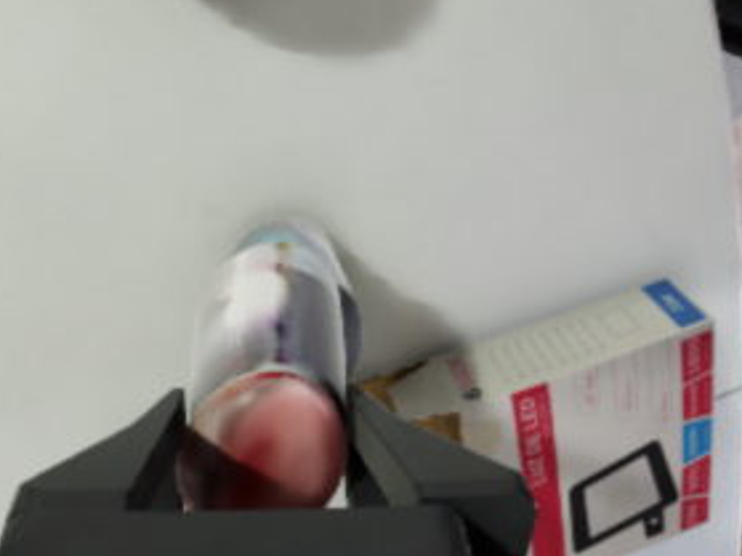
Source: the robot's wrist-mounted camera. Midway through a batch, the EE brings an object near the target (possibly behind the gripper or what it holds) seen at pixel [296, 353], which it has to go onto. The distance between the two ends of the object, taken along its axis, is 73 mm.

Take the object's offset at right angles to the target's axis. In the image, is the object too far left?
Yes
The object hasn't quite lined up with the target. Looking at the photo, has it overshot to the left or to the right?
It has overshot to the left.
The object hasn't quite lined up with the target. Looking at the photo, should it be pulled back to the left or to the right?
It should be pulled back to the right.
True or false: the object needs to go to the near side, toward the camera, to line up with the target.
False
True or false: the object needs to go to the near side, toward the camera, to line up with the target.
False
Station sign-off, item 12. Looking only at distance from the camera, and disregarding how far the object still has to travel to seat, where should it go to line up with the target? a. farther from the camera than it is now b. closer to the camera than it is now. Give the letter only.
a
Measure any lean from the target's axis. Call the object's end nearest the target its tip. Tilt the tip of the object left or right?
Left
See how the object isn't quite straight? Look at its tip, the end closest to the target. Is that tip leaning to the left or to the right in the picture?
Right
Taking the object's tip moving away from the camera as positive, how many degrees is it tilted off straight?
3°
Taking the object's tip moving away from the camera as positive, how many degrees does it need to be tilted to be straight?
-3°
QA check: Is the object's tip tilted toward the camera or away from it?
The tip is tilted 3° away from the camera.
